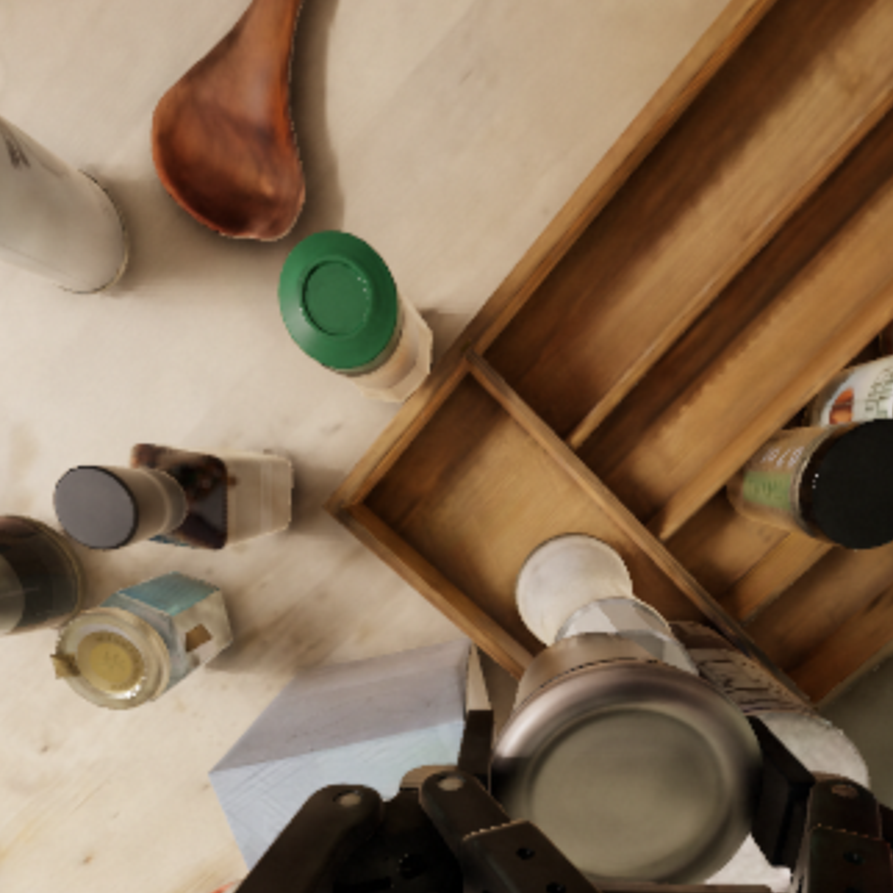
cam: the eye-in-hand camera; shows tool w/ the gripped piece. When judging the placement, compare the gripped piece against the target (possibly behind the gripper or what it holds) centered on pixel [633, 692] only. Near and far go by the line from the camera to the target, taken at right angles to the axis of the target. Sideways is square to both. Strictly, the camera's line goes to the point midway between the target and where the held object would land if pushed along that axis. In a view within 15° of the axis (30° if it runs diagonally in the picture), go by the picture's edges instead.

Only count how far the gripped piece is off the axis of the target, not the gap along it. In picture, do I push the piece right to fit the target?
Yes

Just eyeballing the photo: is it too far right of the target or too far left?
It's too far left.

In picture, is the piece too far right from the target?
No
